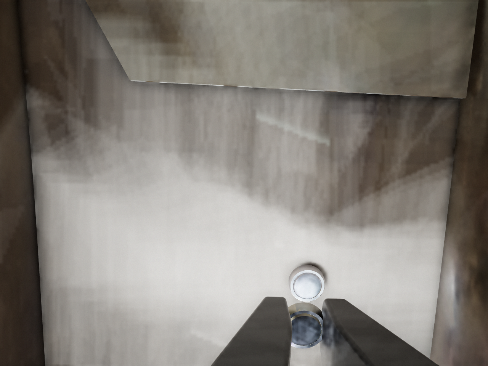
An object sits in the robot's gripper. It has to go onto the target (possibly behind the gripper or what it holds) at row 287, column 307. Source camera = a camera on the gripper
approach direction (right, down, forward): [0.00, -0.24, 0.97]
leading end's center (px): (302, 321)
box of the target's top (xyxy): [290, 270, 325, 303]
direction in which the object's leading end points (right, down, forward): [0.00, -0.28, 0.96]

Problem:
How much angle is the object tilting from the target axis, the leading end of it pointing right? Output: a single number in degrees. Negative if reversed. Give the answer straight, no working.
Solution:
0.6
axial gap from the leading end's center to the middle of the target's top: 25 mm
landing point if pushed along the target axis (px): (291, 271)

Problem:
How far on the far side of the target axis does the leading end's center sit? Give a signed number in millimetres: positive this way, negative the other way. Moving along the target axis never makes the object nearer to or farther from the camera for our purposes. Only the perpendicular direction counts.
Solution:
-5

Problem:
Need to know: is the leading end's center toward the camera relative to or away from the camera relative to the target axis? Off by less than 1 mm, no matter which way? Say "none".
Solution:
toward
